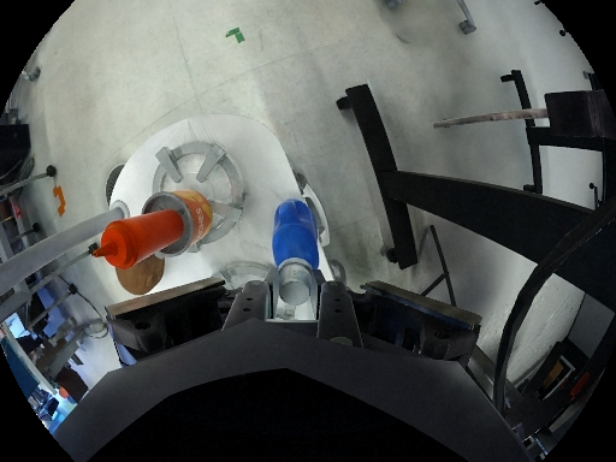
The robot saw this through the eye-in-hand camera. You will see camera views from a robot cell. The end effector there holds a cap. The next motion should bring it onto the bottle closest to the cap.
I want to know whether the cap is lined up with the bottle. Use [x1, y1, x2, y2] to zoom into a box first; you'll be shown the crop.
[240, 210, 370, 340]
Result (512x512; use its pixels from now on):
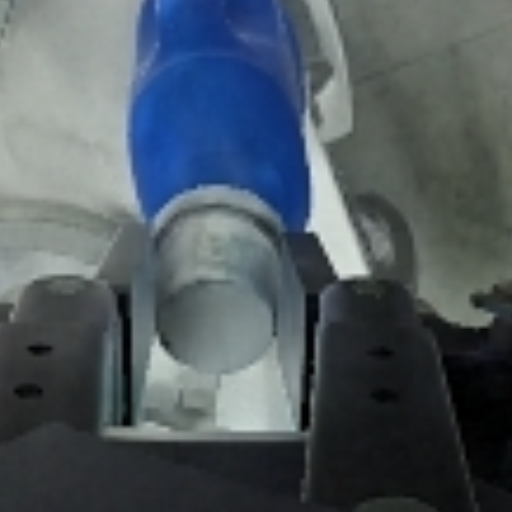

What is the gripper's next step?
Swing the cap's rear end 4 degrees nearer to the camera, pivoting on its leading end. Then push it straight on.

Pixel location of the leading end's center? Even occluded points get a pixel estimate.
(218, 248)

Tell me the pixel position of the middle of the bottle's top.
(217, 192)

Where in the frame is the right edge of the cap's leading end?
(288, 248)

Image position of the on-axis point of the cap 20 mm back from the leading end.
(215, 313)

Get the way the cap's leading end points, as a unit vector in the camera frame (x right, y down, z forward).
[-0.03, -0.35, 0.93]

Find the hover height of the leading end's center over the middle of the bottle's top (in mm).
23.4 mm

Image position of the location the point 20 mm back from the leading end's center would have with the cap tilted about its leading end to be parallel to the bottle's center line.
(218, 306)

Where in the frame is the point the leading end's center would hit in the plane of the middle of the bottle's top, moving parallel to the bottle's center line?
(217, 193)
